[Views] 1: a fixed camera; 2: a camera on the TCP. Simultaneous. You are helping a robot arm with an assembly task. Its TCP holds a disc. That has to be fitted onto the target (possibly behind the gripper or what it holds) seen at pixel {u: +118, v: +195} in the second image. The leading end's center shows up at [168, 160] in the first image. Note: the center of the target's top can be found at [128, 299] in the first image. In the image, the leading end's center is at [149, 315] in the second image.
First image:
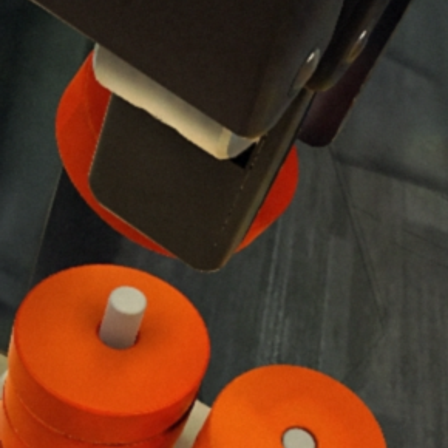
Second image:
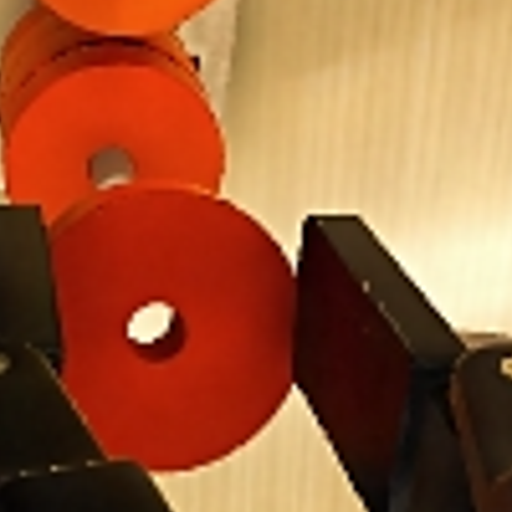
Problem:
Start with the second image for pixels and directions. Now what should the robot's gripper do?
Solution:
Swing the disc's back end 7 degrees left and 17 degrees away from the camera, pivoting on its leading end. Move the disc 0.6 mm towards the camera. Then slide it straight on.
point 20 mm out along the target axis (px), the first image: [152, 225]
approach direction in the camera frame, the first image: [-0.39, 0.65, 0.65]
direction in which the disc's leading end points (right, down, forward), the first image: [-0.63, 0.45, 0.64]
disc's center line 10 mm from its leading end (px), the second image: [163, 333]
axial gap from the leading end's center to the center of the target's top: 34.9 mm
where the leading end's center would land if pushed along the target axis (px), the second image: [119, 199]
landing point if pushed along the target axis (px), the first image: [125, 298]
